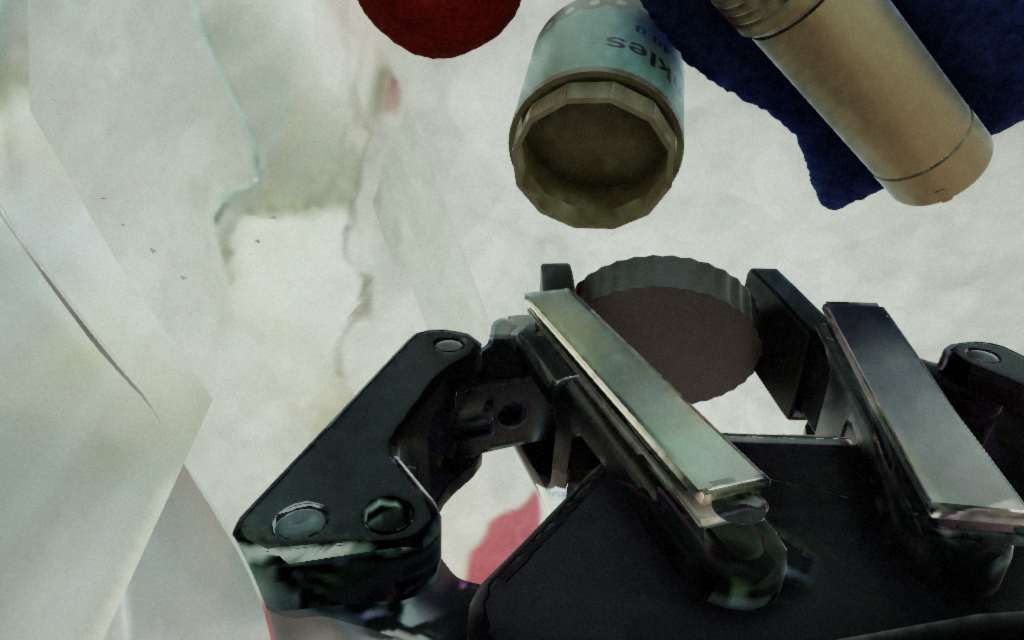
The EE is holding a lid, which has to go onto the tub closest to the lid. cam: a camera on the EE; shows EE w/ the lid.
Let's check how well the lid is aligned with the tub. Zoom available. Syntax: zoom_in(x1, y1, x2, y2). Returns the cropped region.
zoom_in(490, 0, 920, 430)
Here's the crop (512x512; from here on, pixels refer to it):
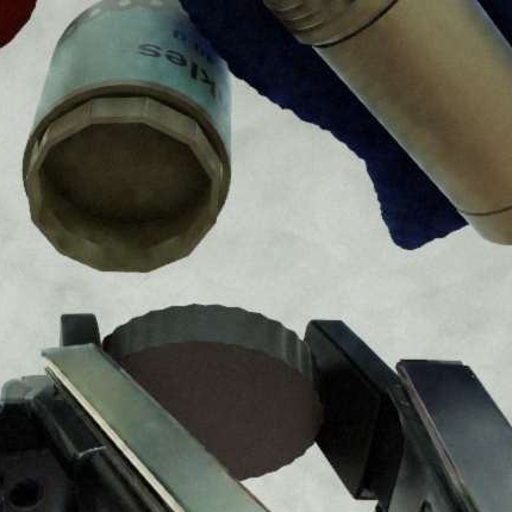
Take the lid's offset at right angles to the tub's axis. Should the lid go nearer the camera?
Yes
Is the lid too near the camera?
No
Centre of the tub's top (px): (120, 202)
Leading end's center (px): (200, 384)
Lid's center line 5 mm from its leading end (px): (199, 402)
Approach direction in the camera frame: [0.17, -0.77, 0.62]
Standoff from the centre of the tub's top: 29.8 mm
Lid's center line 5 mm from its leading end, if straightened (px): (199, 402)
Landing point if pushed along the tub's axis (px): (204, 287)
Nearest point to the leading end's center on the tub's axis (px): (106, 298)
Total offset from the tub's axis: 31.3 mm
